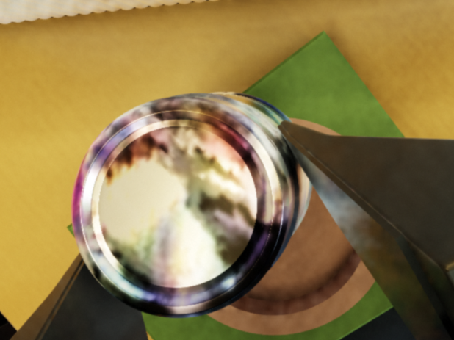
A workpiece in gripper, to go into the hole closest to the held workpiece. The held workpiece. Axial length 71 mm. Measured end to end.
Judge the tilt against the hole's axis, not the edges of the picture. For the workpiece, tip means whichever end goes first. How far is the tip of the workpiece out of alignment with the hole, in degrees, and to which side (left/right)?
4 degrees, right
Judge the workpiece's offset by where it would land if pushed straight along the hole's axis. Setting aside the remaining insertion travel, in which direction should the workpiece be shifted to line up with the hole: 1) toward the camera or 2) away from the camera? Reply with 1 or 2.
2
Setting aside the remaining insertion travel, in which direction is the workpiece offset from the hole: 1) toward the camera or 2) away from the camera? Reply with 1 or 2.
1
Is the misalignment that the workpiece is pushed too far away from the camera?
No
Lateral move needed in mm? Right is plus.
21 mm
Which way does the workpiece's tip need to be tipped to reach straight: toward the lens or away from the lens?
Toward the lens, by 8°.
